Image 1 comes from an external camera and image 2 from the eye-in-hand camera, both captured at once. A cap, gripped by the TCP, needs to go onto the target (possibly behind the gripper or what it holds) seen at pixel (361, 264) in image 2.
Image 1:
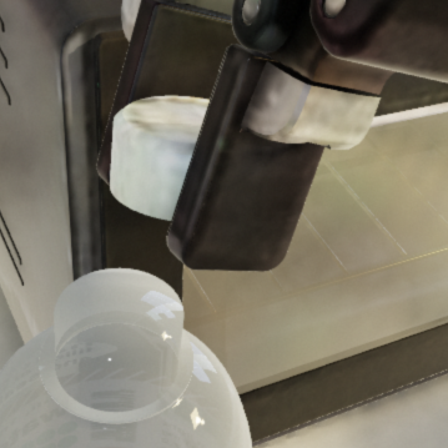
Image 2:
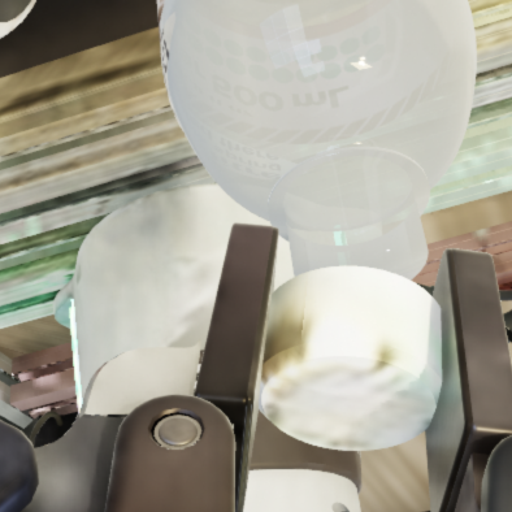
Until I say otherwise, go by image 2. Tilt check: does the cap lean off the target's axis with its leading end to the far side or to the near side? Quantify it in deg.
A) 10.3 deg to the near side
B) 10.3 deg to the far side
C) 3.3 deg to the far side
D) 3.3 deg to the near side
B
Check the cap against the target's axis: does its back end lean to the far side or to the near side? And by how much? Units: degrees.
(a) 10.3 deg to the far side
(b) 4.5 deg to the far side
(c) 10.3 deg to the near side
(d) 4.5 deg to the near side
c
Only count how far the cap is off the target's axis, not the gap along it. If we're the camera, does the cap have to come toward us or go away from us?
away from us
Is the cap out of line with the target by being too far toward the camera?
Yes
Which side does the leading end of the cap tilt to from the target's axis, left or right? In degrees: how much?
11.0 deg right
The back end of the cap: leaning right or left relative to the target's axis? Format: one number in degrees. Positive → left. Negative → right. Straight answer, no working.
+11.0
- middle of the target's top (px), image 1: [119, 313]
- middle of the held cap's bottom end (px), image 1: [184, 189]
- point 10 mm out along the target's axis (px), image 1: [121, 275]
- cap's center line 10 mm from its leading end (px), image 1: [189, 139]
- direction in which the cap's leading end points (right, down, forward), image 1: [-0.14, 0.89, 0.44]
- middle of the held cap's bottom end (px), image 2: [353, 326]
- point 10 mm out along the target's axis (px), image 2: [370, 313]
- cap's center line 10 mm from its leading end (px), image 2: [350, 382]
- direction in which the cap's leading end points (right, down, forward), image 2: [0.04, -0.78, 0.62]
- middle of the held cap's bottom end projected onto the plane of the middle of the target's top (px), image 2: [333, 215]
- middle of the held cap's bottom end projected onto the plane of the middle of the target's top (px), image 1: [176, 268]
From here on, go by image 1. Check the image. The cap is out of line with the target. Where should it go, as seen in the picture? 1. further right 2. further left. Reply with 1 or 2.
2
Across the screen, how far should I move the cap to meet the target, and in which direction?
10.1 mm to the left
